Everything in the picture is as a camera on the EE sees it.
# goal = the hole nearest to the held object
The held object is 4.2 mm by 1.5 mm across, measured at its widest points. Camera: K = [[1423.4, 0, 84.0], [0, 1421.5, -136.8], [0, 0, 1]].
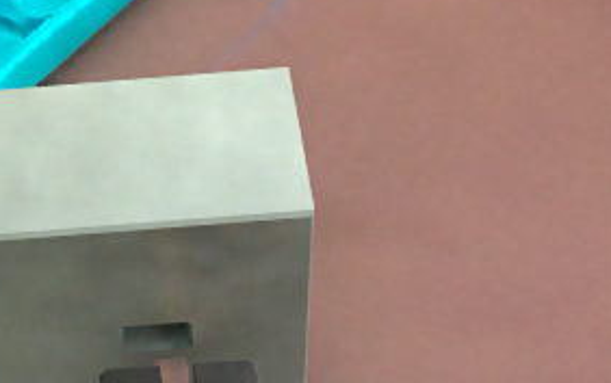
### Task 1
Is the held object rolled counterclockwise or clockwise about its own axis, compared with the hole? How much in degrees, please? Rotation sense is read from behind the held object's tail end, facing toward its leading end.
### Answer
Can't tell exactly from this view: somewhere between 8° clockwise and 23° counterclockwise. I'd look again from closer, or from another side.
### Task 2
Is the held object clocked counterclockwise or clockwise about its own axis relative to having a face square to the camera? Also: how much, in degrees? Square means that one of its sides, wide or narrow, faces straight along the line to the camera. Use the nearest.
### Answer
Can't tell exactly from this view: somewhere between 8° clockwise and 23° counterclockwise. I'd look again from closer, or from another side.
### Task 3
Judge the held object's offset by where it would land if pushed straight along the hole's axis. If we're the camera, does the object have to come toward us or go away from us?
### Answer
toward us
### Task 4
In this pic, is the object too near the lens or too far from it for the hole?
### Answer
Too far
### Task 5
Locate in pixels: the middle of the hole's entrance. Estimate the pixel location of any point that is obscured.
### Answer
(156, 337)
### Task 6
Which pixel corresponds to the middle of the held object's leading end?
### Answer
(170, 361)
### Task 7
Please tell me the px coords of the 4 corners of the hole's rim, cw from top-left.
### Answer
(118, 327), (191, 321), (193, 347), (121, 353)
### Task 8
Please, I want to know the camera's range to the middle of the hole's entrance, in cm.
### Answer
19.2 cm
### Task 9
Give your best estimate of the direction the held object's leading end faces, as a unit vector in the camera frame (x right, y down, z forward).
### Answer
[-0.03, -0.62, 0.78]
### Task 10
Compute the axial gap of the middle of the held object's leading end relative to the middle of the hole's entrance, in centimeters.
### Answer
0.14 cm
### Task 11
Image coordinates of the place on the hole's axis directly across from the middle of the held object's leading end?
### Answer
(157, 347)
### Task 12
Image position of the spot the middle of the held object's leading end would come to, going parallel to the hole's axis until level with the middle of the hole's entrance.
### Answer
(169, 351)
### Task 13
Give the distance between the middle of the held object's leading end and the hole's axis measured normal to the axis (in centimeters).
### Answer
0.41 cm
